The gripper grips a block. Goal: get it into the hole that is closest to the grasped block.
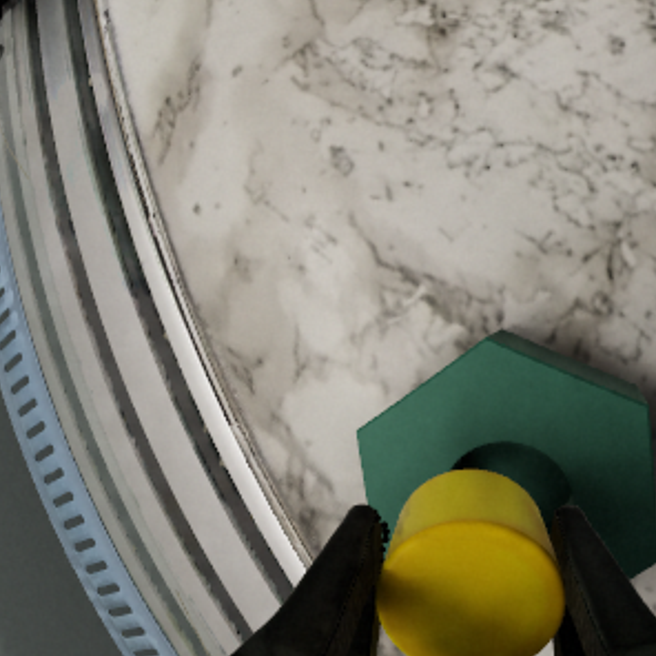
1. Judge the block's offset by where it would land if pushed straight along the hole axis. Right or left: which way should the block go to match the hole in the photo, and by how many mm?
Right, 5 mm
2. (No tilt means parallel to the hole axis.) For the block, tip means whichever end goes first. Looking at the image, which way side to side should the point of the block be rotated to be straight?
Right
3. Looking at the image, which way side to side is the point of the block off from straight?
Left
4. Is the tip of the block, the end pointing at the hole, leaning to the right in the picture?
No
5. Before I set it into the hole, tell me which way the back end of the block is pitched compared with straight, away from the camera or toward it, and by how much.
Toward the camera by 5°
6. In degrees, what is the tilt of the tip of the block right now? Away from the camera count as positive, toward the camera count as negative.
+5°
